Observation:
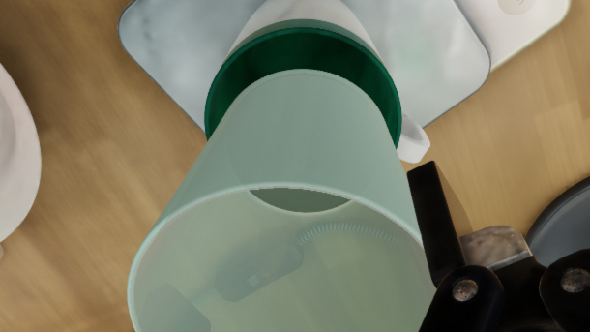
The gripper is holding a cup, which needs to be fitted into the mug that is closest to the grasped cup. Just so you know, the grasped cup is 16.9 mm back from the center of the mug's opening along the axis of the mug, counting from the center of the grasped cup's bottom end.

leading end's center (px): (304, 145)
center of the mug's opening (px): (303, 126)
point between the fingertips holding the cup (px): (297, 231)
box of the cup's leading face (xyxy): [221, 67, 387, 212]
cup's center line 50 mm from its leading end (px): (296, 233)
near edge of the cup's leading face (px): (304, 67)
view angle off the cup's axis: 30 degrees
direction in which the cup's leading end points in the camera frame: [0.03, -0.54, 0.84]
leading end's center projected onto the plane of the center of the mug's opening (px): (304, 126)
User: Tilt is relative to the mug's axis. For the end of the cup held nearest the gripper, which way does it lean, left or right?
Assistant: left
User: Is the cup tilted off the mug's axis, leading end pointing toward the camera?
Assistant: yes
